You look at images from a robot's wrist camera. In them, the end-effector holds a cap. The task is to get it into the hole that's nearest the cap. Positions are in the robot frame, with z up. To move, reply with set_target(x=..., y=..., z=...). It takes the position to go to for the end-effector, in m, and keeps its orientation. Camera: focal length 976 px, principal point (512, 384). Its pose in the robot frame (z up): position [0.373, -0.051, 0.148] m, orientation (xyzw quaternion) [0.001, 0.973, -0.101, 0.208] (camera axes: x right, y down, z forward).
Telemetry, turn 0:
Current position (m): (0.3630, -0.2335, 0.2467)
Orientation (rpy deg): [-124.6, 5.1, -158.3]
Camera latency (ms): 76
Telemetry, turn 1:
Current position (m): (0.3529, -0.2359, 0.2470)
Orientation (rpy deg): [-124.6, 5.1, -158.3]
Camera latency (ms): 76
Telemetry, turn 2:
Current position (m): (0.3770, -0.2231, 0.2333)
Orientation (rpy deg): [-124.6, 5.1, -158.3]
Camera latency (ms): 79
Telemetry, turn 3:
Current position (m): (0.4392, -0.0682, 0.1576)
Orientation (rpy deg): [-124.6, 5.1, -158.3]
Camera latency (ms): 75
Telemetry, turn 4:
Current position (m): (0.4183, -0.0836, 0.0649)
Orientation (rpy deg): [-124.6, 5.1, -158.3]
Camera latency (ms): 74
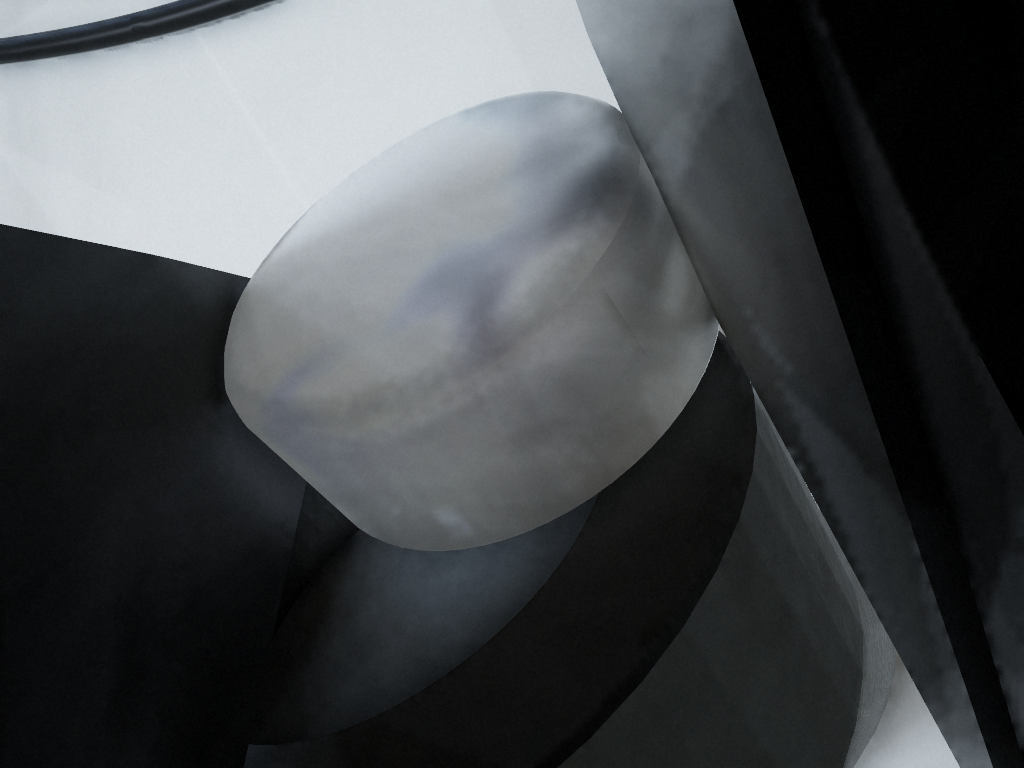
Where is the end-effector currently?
(0.4183, -0.0836, 0.0649)
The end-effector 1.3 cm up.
set_target(x=0.4183, y=-0.0836, z=0.0779)
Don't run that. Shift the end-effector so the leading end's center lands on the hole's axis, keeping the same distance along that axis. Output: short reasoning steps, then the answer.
Now at (0.4183, -0.0836, 0.0649)
Move by (0.0133, 0.0119, 0.0057)
x: 0.4183 + 0.0133 = 0.4316
y: -0.0836 + 0.0119 = -0.0717
z: 0.0649 + 0.0057 = 0.0706
=> set_target(x=0.4316, y=-0.0717, z=0.0706)
